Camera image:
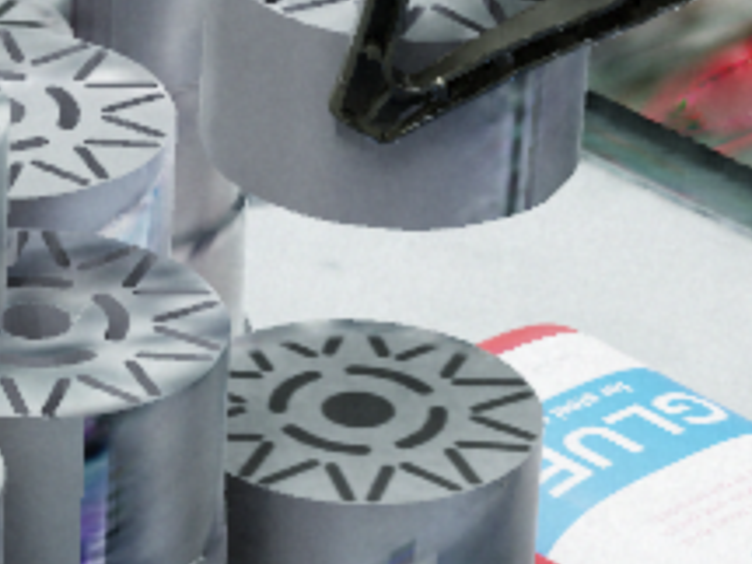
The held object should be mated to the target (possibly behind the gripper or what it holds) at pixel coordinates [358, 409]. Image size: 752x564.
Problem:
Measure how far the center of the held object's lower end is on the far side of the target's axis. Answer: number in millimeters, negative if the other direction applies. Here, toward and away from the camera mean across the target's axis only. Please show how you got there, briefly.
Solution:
Bottom at [389, 139], target at [358, 409]
Gap along the axis ≈ 60.3 mm
Pushed straight on, it lands at [375, 408]
Its miss has a component of 1.7 px away from the camera
Scale that way ≈ 2.48 px/mm
Offset = 1.7 / 2.48 = 0.7 mm
Answer: 0.7
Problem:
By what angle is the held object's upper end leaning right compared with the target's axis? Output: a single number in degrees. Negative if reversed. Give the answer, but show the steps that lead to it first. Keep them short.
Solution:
Bottom at [389, 139]
20 mm back along its center line: [396, 48]
If it were straight, that would be at [393, 48]
The difference has a component of 2.1 px right
At about 5.16 px/mm, that's 2.1 / 5.16 = 0.4 mm
Its upper end leans asin(0.4 / 20) = 1° that way, so its bottom points left
Answer: 1
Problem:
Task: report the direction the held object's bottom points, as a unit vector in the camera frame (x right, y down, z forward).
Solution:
[-0.07, 0.87, 0.48]
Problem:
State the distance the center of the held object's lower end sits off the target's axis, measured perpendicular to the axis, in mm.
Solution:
3.4
